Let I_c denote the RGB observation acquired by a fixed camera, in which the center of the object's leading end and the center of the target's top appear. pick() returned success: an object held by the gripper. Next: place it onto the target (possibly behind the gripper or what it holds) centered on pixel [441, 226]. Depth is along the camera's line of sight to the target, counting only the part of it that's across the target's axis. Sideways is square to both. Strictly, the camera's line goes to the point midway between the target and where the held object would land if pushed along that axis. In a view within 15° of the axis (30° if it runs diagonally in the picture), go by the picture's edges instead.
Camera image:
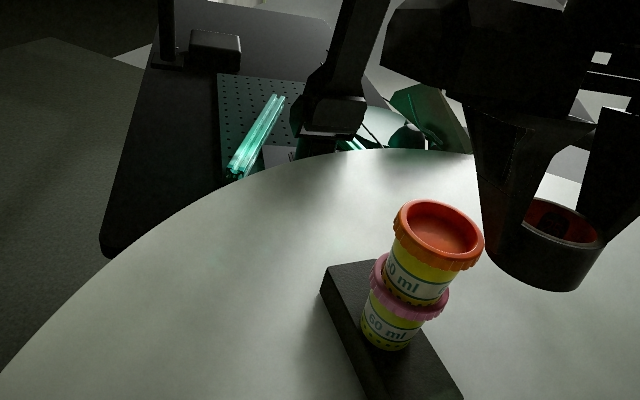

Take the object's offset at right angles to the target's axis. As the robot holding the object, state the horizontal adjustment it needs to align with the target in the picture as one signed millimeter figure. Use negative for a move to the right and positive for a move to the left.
+45.6 mm
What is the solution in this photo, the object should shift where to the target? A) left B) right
A
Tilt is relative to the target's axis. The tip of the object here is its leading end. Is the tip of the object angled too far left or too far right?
Too far right
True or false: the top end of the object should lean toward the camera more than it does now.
True
